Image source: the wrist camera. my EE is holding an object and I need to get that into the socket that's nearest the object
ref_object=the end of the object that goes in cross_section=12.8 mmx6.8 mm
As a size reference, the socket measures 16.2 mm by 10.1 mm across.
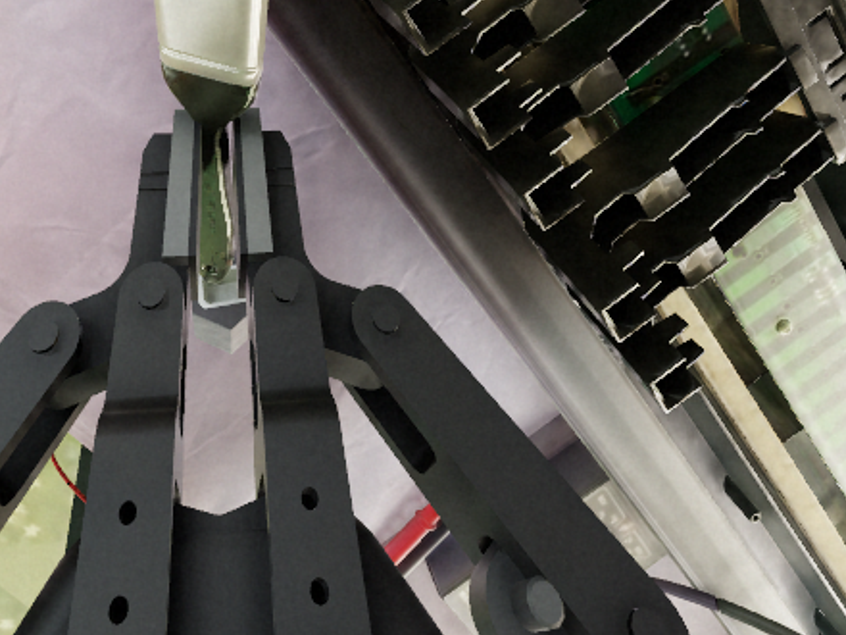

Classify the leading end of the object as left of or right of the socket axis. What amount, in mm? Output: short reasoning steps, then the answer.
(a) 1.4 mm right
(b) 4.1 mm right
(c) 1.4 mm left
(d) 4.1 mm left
Leading end at (213, 274), socket at (226, 285)
Gap along the axis ≈ 7.1 mm
Pushed straight in, it lands at (213, 283)
Its miss has a component of 11.9 px left
Scale that way ≈ 2.9 px/mm
Offset = 11.9 / 2.9 = 4.1 mm
Answer: d
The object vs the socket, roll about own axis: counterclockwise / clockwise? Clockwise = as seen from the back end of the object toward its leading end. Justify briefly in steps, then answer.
Across its leading end, its midline runs from (204, 271) to (222, 277)
Matched to the socket, that would run from (203, 275) to (222, 272)
So it's rolled about 27° clockwise
Answer: clockwise
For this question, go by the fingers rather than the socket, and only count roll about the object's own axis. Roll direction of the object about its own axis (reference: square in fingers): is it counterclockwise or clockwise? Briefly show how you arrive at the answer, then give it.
Across its leading end, its midline runs from (204, 271) to (222, 277)
Square in the fingers, that would run from (203, 274) to (223, 273)
So it's rolled about 20° clockwise
Answer: clockwise
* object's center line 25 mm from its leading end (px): (212, 238)
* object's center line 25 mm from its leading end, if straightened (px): (211, 239)
